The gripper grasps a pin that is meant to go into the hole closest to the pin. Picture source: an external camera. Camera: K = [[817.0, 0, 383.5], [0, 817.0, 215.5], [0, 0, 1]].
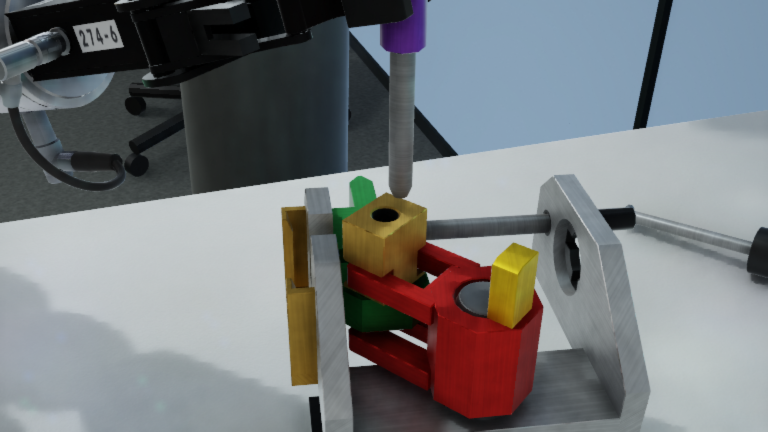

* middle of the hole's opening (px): (385, 214)
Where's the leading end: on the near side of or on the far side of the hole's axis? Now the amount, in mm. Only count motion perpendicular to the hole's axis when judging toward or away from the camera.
far side, 4.7 mm
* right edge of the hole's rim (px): (398, 214)
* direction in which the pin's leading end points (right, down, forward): [-0.01, 0.86, 0.52]
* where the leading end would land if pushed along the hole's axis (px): (399, 207)
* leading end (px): (400, 195)
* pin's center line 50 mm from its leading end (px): (402, 53)
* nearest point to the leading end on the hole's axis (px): (385, 202)
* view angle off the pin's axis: 60°
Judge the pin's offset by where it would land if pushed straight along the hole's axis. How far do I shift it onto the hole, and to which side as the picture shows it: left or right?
4.9 mm to the left
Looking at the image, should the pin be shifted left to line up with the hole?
Yes
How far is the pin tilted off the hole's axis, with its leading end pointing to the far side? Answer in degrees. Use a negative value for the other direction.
-1
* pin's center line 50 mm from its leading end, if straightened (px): (405, 54)
